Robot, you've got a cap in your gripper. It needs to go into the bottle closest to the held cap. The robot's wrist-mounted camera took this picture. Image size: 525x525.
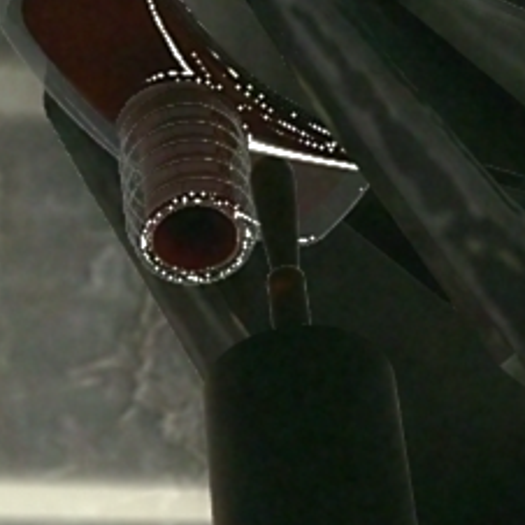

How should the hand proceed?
Shift the cap 7.2 mm to the left and 7.5 mm away from the viewer. Then guide it straight in.
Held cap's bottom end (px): [270, 167]
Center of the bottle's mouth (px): [195, 239]
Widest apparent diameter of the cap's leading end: 45 px
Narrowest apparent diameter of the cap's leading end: 35 px
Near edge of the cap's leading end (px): [269, 150]
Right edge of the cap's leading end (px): [293, 165]
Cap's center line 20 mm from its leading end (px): [291, 343]
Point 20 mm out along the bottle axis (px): [212, 409]
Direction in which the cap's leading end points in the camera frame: [-0.11, -0.84, 0.54]
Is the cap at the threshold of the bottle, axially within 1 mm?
Yes
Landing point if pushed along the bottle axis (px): [270, 164]
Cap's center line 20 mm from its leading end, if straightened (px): [294, 339]
